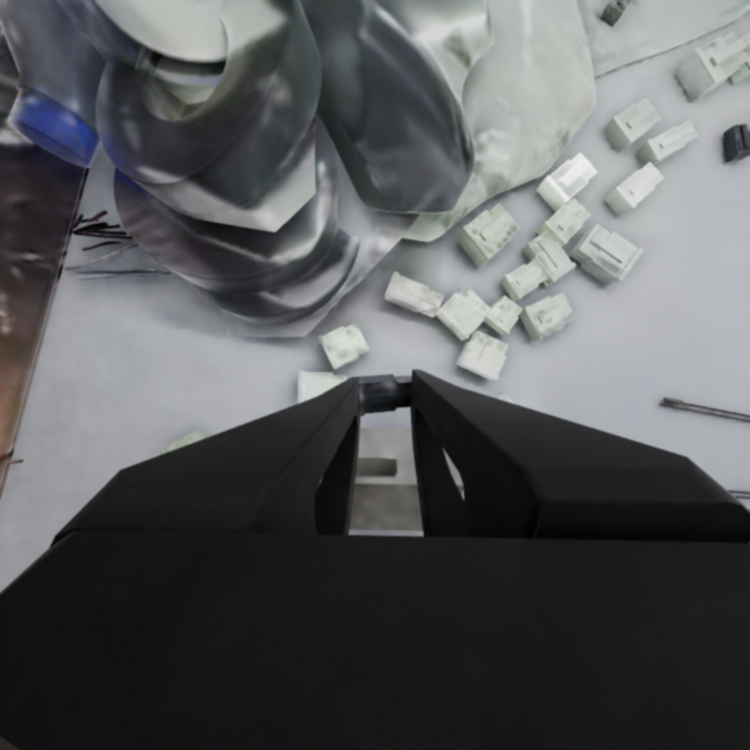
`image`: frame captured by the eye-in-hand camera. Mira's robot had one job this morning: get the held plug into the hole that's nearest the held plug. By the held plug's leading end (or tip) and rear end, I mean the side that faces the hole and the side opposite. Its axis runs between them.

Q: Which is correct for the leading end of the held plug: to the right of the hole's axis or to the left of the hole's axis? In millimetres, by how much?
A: Right, 5 mm

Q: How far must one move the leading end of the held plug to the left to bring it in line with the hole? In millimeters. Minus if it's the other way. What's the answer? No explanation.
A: 5

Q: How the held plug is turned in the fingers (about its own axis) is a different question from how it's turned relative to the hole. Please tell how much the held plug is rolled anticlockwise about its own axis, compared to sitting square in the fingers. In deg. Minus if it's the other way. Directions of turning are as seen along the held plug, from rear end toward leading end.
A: 12

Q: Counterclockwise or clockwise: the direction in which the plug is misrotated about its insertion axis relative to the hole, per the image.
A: counterclockwise

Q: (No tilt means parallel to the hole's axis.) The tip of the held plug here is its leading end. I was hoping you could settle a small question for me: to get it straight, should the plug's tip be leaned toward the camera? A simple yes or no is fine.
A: No

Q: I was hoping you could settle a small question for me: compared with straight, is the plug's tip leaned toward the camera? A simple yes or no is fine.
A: Yes

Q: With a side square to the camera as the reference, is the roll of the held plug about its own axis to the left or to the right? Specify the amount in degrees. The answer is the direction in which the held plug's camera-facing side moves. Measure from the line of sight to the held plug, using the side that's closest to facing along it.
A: Right, 13°

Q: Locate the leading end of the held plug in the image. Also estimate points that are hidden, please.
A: (384, 408)

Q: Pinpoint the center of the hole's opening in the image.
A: (369, 466)

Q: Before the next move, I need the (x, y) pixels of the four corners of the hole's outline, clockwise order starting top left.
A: (342, 457), (396, 458), (397, 477), (339, 476)

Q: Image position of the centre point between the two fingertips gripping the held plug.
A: (385, 389)

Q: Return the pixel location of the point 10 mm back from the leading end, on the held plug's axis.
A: (385, 383)

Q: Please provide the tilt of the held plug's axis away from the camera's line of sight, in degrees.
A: 58°

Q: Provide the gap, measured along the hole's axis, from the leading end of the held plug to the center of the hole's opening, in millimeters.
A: 28 mm

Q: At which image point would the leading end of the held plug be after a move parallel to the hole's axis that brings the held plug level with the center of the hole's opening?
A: (382, 466)

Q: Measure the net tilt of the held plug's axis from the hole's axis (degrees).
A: 5°
